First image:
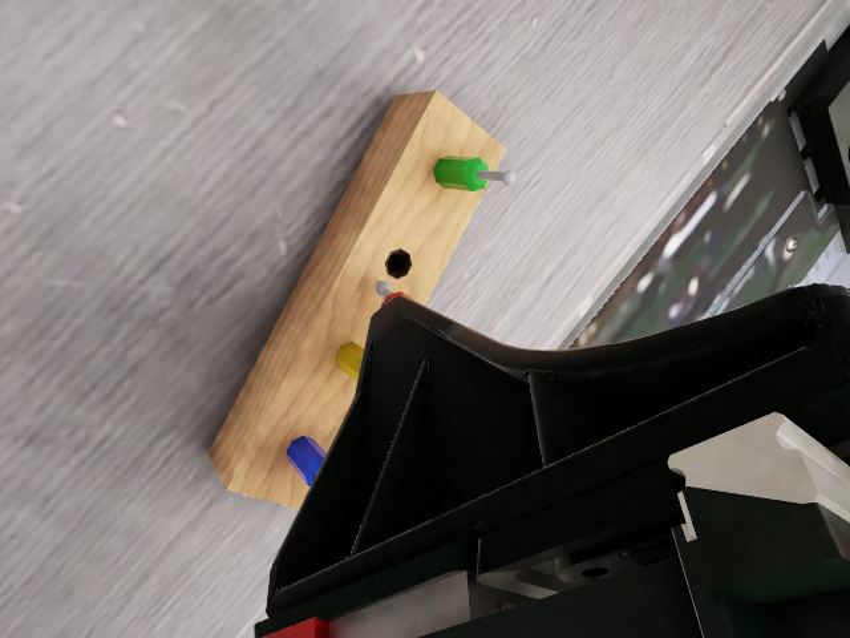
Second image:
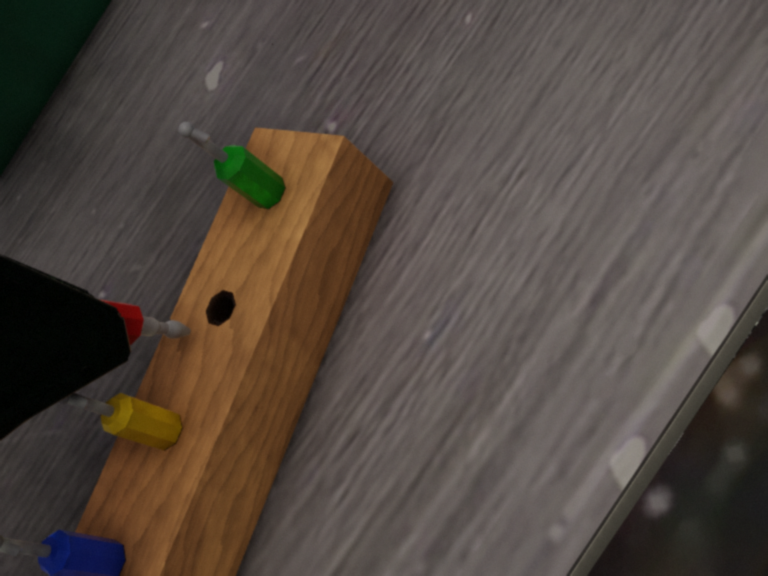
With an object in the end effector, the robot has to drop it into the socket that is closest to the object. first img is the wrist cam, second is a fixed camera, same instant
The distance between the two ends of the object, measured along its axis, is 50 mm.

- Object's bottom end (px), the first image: (378,282)
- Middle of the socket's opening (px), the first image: (398,263)
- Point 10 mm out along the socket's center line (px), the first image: (414,269)
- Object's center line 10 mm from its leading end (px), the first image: (388,296)
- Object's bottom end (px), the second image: (189,331)
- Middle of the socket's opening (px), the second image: (220,308)
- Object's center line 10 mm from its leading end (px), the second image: (156,327)
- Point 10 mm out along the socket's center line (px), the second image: (192,293)
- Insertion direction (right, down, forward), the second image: [0.51, 0.37, 0.78]
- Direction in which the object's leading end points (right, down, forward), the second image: [0.60, 0.14, 0.79]
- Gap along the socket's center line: 2.3 mm
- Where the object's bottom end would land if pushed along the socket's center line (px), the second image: (195,334)
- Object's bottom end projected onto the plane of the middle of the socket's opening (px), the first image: (375,281)
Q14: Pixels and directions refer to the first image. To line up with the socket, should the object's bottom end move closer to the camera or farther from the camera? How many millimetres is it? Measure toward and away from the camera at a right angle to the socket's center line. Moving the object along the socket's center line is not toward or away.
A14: 5.5 mm farther
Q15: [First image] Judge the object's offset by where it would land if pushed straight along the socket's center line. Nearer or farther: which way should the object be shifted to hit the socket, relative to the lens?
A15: Farther
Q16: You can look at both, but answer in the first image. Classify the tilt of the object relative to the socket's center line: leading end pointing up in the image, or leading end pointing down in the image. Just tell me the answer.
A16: Up
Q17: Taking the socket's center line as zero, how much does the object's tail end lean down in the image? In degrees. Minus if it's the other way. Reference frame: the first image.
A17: 14
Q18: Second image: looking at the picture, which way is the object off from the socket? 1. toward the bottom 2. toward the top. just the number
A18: 1
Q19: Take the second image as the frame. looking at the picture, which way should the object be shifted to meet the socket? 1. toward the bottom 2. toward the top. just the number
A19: 2
